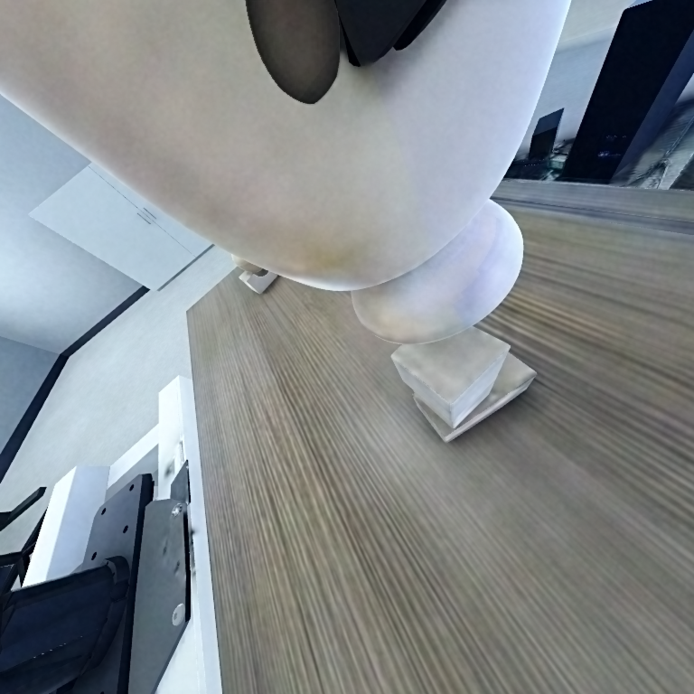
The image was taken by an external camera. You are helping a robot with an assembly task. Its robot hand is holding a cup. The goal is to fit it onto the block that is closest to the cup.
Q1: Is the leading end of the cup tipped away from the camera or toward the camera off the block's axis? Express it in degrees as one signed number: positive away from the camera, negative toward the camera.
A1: 7

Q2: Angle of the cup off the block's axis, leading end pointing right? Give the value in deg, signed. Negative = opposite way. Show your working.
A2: Leading end at (421, 275)
30 mm back along its center line: (361, 163)
If it were straight, that would be at (400, 127)
The difference has a component of 43.8 px left
At about 6.96 px/mm, that's 43.8 / 6.96 = 6.3 mm
Its tail end leans asin(6.3 / 30) = 12° that way, so its leading end points right
Answer: 12

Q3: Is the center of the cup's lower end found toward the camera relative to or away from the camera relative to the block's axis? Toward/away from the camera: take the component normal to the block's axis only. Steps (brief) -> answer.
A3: Leading end at (421, 275), block at (444, 350)
Gap along the axis ≈ 33.2 mm
Pushed straight on, it lands at (430, 338)
Its miss has a component of 12.7 px away from the camera
Scale that way ≈ 2.25 px/mm
Offset = 12.7 / 2.25 = 5.6 mm
Answer: Away

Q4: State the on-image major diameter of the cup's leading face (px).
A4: 178 px

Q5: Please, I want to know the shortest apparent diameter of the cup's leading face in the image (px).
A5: 118 px

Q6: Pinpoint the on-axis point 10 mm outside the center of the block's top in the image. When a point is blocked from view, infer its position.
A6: (443, 336)
